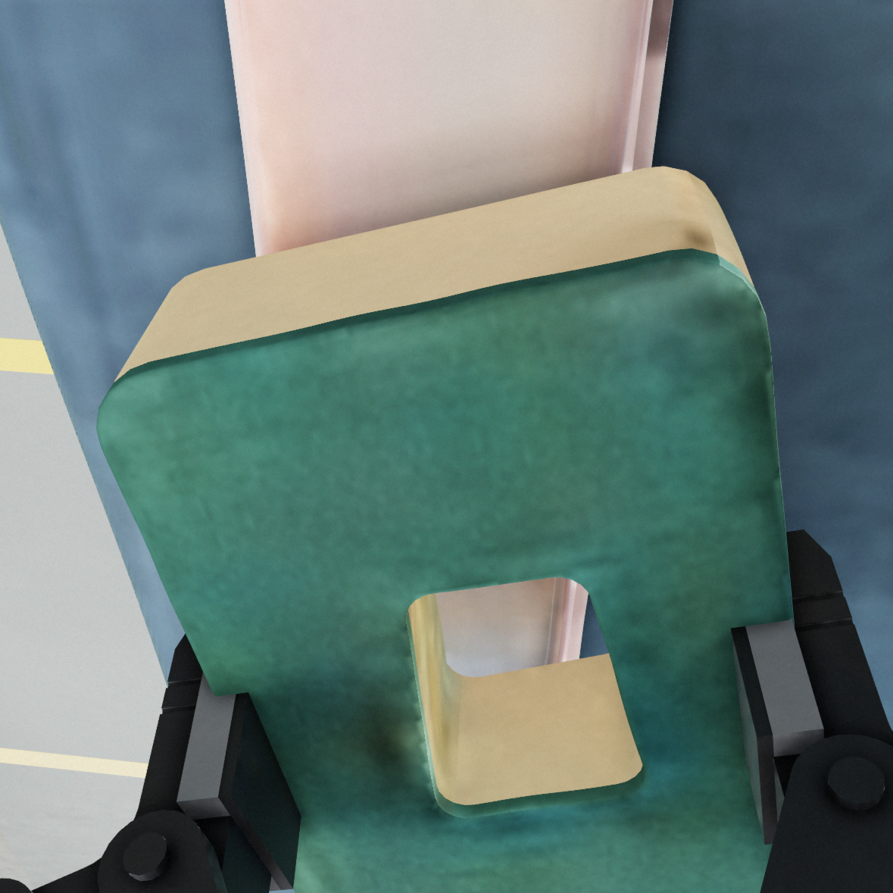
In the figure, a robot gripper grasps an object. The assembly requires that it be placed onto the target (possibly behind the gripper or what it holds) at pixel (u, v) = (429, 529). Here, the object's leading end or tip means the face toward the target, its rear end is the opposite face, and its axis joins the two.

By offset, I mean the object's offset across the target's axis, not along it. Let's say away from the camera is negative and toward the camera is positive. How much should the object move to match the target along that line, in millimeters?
-5 mm

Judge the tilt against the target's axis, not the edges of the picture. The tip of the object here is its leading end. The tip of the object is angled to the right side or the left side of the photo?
It is angled to the left side.

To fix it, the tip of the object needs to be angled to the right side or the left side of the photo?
It needs to be angled to the right side.

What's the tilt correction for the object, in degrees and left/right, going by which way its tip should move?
2° right

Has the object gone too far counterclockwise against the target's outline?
Yes

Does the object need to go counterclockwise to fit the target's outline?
No

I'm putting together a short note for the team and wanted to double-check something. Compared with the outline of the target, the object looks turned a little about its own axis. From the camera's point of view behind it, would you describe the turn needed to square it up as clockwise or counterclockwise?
Clockwise

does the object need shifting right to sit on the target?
no

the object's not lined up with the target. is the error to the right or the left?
to the right

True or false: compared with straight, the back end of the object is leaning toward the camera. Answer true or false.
true

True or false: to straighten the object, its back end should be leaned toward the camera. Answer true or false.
false
